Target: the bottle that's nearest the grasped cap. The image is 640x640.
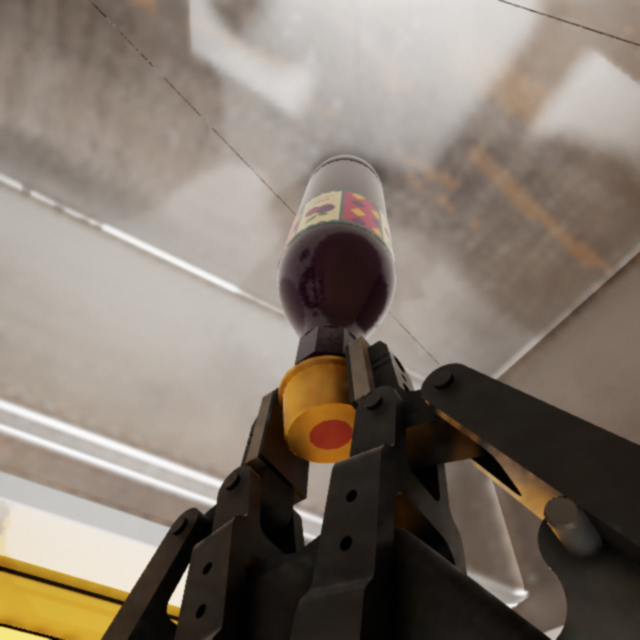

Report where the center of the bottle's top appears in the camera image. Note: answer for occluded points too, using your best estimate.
[326, 377]
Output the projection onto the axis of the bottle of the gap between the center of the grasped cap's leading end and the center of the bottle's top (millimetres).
7.1
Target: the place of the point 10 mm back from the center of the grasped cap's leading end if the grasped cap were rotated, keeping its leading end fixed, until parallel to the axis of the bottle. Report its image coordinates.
[322, 412]
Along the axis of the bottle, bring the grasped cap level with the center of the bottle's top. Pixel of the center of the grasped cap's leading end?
[325, 377]
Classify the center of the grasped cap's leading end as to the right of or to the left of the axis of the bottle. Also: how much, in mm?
0.4 mm left
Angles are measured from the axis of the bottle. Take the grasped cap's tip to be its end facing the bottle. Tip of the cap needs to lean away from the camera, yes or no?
No
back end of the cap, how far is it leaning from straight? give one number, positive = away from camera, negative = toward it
-2°
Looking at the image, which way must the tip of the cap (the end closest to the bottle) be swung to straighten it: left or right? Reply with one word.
right
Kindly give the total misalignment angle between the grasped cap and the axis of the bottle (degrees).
11
